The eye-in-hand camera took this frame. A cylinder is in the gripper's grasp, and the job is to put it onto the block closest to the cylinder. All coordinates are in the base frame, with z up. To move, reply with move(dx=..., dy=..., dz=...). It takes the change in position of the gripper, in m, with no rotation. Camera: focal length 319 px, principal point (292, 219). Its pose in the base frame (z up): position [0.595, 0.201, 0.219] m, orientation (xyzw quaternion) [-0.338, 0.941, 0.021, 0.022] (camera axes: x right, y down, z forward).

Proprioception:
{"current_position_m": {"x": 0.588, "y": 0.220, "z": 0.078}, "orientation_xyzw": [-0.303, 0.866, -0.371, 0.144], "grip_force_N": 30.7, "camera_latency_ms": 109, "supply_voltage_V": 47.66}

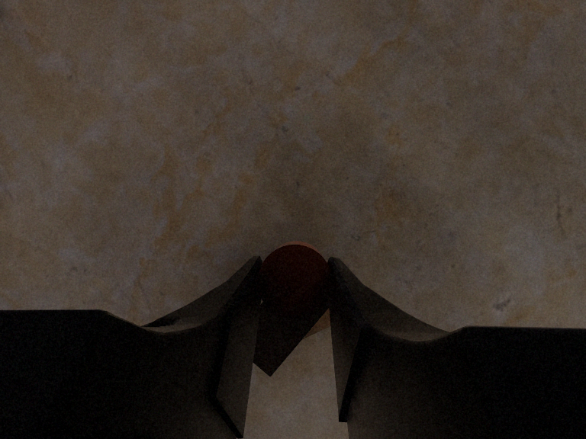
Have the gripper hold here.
move(dx=0.000, dy=0.000, dz=0.000)
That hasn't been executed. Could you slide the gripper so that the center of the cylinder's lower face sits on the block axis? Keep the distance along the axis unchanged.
move(dx=-0.013, dy=0.028, dz=0.000)
